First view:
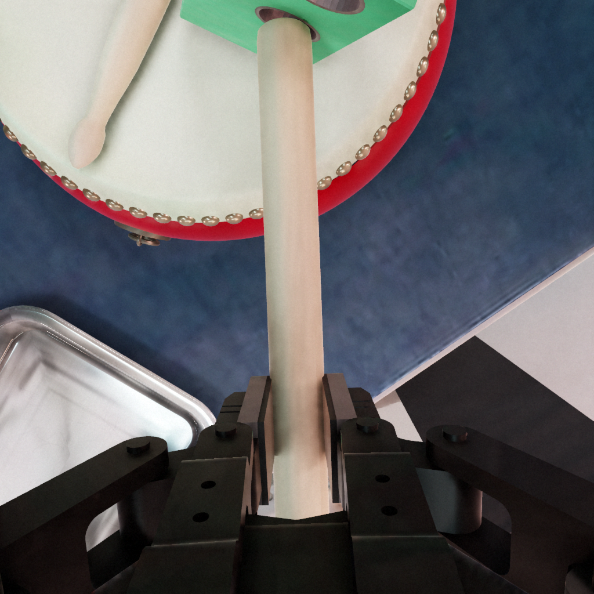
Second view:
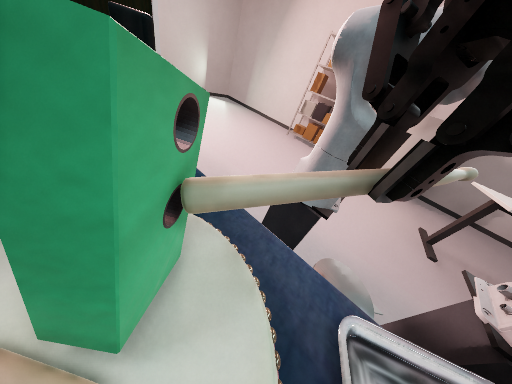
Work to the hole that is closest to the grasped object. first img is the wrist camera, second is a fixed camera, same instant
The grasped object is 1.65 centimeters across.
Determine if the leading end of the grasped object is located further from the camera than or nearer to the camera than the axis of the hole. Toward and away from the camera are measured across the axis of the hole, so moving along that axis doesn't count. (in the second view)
nearer
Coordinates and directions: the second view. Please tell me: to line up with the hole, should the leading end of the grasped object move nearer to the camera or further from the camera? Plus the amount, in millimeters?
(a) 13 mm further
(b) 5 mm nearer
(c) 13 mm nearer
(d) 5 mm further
d
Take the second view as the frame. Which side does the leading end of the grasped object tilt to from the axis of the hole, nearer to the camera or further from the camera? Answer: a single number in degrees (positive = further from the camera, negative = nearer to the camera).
-8
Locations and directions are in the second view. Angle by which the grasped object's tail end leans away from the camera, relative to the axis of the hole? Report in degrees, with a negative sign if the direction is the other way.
+8
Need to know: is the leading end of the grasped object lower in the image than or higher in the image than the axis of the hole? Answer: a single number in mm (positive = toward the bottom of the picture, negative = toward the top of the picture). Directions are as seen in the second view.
-5
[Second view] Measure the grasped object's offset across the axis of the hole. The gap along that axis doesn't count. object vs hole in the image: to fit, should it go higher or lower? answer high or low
low
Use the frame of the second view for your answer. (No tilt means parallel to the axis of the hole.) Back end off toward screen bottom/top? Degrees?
Toward screen top, 23°
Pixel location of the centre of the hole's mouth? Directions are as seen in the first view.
[287, 25]
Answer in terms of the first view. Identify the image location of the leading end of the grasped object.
[283, 26]
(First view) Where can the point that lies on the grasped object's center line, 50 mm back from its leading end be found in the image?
[290, 192]
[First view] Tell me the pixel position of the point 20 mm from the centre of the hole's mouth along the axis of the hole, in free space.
[266, 88]
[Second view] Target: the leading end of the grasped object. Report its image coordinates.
[182, 196]
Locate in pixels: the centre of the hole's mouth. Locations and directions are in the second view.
[176, 205]
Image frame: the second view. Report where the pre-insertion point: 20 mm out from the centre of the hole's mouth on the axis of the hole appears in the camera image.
[217, 217]
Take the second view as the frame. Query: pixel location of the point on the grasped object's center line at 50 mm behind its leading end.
[283, 188]
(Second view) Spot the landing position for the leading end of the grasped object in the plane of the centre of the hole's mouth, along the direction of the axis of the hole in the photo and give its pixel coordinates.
[176, 194]
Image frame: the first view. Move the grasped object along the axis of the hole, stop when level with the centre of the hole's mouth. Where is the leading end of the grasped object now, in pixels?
[287, 16]
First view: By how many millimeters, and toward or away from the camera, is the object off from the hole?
7 mm toward the camera.
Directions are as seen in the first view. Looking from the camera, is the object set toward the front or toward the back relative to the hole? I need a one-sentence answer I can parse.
It is set toward the front.
